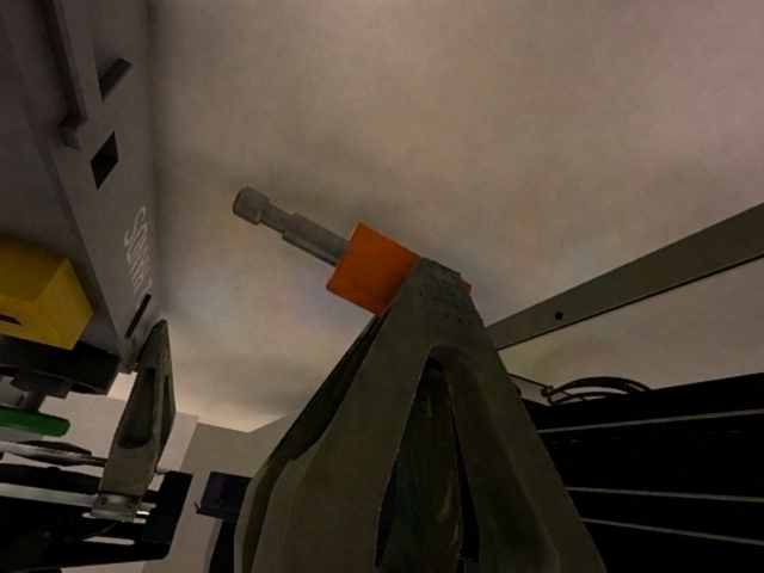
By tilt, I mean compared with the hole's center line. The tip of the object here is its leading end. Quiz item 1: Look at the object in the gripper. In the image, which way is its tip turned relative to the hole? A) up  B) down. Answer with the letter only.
A
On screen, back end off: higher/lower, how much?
Lower, 6.3°
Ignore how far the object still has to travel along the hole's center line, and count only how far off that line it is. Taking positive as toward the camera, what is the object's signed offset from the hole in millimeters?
-4.4 mm
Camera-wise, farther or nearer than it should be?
Farther
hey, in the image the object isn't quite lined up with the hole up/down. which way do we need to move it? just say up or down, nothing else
down
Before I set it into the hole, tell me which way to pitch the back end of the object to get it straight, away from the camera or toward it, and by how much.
Away from the camera by 10.0°
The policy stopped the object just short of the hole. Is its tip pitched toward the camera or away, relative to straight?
Its tip is pitched away from the camera.
